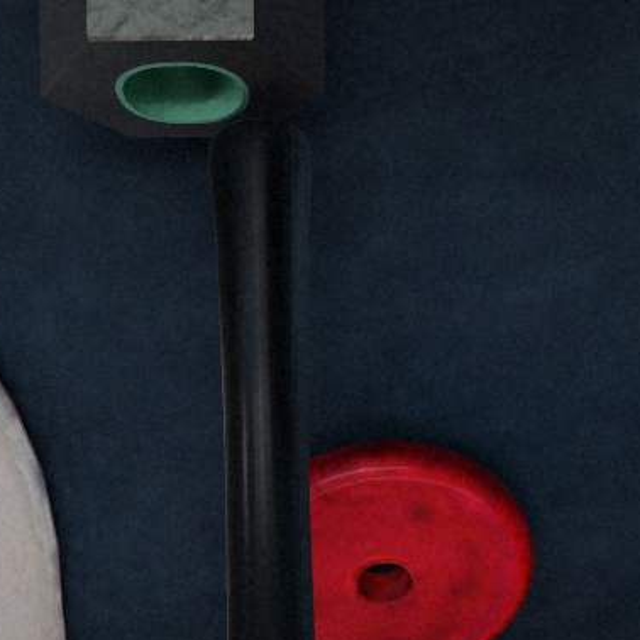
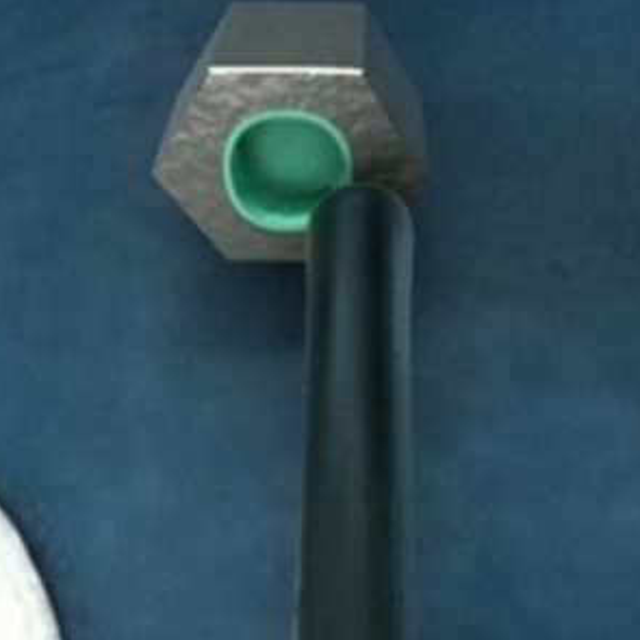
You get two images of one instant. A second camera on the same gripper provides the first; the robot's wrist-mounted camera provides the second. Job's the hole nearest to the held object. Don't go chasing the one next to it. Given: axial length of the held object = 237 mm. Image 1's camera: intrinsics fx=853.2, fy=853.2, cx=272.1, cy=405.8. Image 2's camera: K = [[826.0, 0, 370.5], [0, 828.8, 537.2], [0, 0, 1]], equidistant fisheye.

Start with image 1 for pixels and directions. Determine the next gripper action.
Move the held object 14.4 mm left and 8.2 mm toward the camera. Then push it straight in.
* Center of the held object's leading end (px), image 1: (259,133)
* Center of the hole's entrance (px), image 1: (183,95)
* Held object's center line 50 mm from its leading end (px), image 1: (265,388)
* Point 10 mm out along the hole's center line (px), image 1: (184,149)
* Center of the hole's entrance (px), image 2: (287,173)
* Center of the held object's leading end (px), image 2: (360,224)
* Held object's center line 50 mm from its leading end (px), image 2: (357,435)
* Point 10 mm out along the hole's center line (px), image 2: (283,205)
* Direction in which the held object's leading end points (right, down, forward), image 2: [0.00, -0.89, 0.46]
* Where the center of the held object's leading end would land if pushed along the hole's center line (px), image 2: (360,211)
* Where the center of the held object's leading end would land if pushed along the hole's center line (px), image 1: (259,112)

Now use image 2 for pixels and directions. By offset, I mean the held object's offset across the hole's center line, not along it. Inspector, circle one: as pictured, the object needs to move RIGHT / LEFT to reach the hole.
Left
